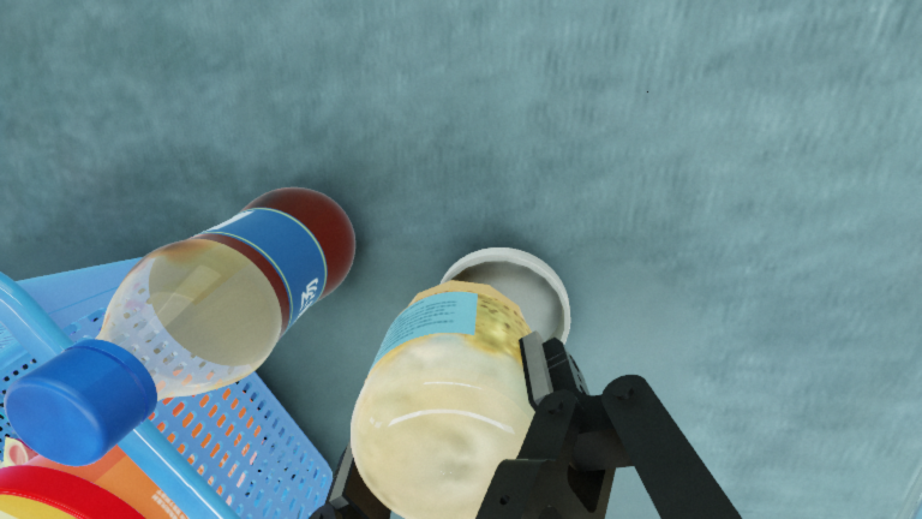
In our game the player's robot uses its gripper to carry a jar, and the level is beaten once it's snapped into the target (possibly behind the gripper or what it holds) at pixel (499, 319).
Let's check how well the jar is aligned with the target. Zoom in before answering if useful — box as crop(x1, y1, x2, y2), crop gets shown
crop(300, 159, 660, 519)
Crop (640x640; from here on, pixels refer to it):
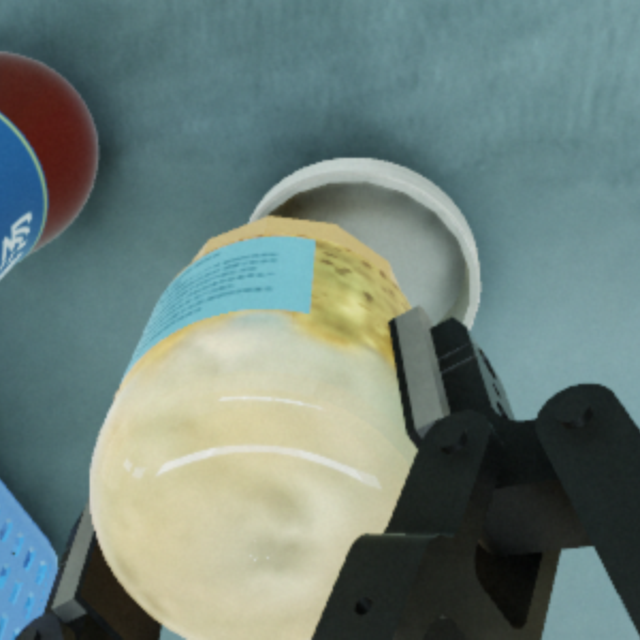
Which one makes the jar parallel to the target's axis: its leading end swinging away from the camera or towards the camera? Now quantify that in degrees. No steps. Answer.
towards, 4°
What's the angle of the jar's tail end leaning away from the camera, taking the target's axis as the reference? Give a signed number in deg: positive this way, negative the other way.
-4
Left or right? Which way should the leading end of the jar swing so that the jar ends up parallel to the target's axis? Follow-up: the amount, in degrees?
right, 5°
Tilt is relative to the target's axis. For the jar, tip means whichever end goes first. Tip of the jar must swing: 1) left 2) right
2
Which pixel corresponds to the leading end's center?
[288, 330]
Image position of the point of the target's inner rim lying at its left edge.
[243, 260]
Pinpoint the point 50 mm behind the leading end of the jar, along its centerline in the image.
[273, 451]
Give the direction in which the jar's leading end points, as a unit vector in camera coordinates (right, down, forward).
[0.06, -0.32, 0.95]
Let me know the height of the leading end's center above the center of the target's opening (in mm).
27 mm
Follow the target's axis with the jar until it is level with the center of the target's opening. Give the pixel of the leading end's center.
[303, 279]
